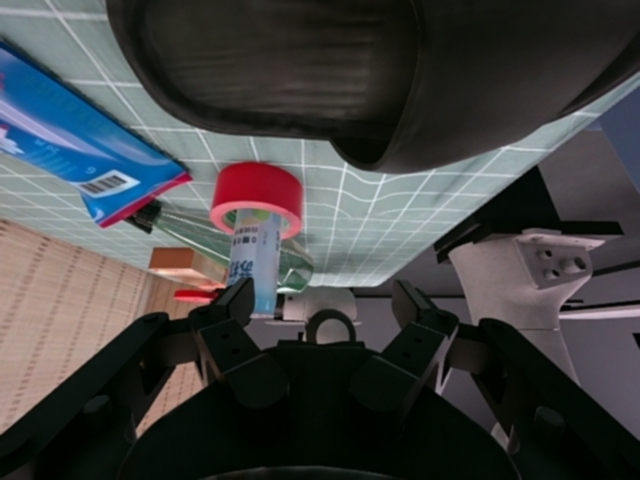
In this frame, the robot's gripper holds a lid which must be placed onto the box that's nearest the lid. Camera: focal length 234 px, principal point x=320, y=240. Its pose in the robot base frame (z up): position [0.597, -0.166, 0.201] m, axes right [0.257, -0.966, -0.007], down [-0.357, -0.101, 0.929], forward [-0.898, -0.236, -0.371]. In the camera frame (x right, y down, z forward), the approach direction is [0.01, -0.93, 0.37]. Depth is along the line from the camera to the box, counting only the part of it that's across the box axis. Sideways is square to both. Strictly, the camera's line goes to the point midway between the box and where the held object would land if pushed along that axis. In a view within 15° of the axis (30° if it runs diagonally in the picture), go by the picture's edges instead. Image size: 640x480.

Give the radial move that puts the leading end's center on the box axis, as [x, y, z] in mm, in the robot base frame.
[1.8, 7.1, 0.0]
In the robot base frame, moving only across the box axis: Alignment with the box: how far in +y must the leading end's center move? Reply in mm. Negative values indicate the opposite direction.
7.1
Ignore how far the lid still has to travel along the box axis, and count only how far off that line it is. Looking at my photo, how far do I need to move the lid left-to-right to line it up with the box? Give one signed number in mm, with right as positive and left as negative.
-7.3 mm
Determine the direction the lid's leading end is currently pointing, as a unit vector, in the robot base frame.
[0.00, -0.01, -1.00]
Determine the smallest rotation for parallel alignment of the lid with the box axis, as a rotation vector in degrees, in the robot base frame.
[0, 0, 0]
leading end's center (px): x=197, y=293
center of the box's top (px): x=197, y=280
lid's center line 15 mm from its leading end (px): x=196, y=299
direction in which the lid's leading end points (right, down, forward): [0.01, -0.93, 0.37]
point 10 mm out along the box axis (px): x=196, y=285
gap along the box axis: 29.1 mm
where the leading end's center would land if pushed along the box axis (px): x=200, y=281
